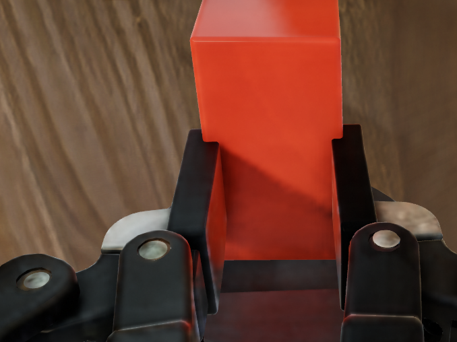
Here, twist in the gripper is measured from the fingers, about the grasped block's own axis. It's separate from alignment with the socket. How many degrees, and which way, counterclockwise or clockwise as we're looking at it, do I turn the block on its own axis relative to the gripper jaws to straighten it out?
2 degrees counterclockwise
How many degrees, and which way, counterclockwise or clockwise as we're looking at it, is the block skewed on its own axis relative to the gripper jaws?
2 degrees clockwise
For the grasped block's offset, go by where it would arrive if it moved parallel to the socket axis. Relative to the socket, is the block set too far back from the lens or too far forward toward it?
Too far forward toward the lens, 4.9 mm.
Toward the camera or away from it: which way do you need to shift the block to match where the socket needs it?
Away
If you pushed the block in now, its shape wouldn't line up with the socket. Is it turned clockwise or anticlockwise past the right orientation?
It's turned clockwise past it.
